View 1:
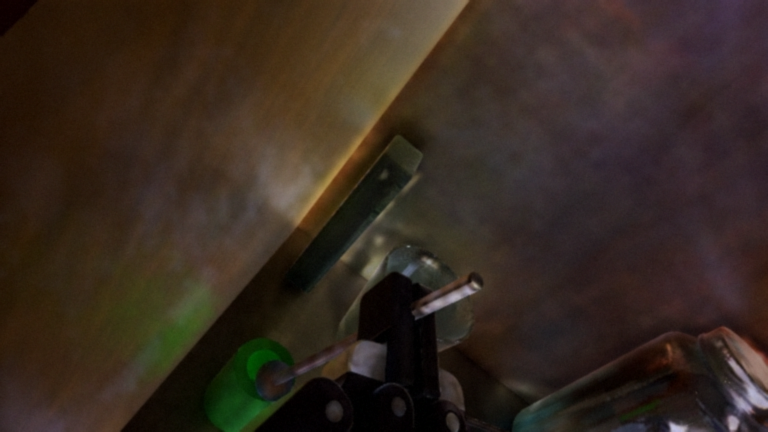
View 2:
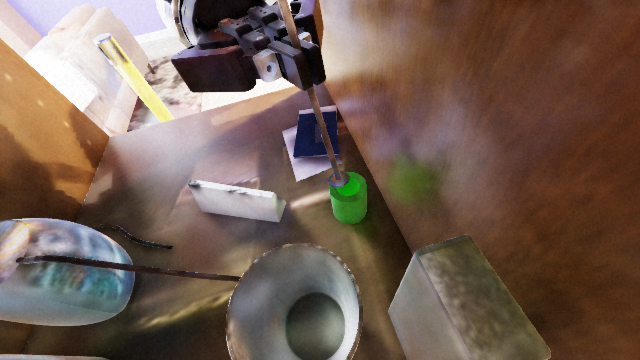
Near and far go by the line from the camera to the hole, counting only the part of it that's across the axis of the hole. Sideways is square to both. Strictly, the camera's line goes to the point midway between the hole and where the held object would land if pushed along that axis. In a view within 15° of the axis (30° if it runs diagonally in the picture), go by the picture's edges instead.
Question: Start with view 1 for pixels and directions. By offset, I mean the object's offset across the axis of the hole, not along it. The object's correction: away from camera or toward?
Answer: Away from the camera.
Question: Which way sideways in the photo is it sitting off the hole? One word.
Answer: right
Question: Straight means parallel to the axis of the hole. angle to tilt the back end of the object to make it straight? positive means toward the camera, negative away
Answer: -11°
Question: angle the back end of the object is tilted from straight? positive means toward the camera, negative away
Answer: +11°
